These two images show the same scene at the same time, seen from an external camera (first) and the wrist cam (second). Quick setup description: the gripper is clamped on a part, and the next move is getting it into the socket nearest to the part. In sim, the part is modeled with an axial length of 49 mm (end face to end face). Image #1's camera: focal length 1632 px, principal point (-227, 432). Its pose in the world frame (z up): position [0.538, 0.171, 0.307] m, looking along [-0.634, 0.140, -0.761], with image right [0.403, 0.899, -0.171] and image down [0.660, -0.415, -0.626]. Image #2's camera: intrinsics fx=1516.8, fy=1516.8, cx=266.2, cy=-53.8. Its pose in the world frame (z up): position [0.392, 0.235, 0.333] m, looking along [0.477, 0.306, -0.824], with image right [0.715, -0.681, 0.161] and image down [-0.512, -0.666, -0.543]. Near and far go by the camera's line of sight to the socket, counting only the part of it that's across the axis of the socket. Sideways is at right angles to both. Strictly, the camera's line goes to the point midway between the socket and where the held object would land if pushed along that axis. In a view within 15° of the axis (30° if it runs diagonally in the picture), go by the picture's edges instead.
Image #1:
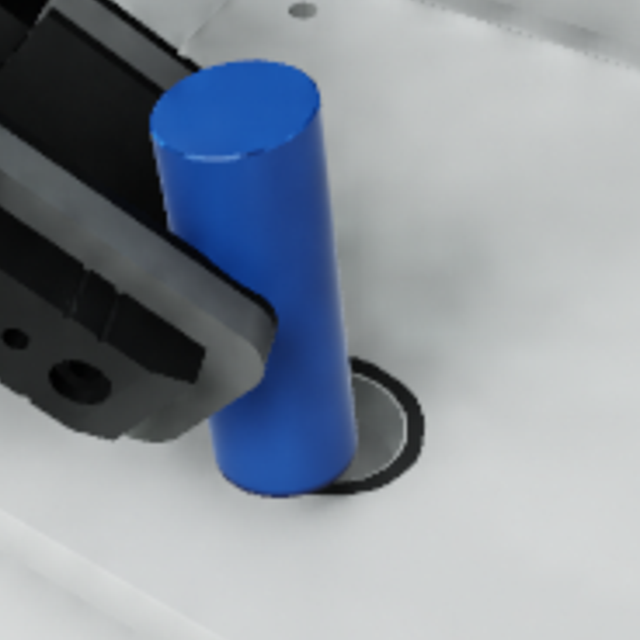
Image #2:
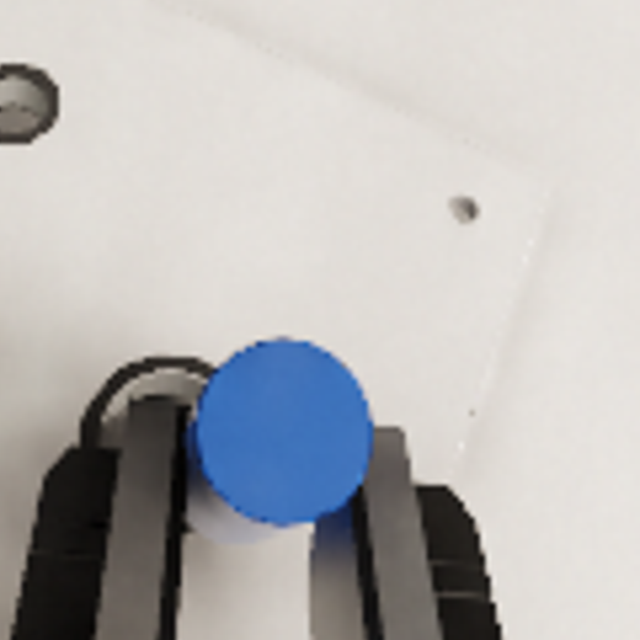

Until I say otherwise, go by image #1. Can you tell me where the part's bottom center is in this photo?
(285, 449)

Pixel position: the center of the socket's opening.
(329, 424)

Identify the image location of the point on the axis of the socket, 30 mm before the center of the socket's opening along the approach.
(354, 246)

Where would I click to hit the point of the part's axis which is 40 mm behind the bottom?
(244, 180)

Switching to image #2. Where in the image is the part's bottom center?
(237, 473)

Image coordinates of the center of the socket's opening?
(171, 441)

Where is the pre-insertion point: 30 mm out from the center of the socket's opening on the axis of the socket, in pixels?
(203, 362)

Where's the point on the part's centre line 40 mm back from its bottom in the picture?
(273, 439)

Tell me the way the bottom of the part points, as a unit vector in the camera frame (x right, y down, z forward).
[-0.10, 0.40, 0.91]

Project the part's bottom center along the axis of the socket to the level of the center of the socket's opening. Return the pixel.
(233, 480)

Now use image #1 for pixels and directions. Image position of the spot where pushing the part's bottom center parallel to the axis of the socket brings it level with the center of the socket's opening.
(283, 467)

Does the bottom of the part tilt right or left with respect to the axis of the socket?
Right

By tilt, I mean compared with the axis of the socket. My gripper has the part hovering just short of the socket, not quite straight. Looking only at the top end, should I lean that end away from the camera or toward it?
Toward the camera.

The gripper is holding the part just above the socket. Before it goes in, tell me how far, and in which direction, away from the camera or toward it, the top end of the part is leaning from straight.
4 degrees, away from the camera

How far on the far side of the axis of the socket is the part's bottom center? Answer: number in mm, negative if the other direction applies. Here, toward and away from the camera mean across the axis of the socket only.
-7.3

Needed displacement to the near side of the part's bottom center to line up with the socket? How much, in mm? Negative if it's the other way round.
-7.3
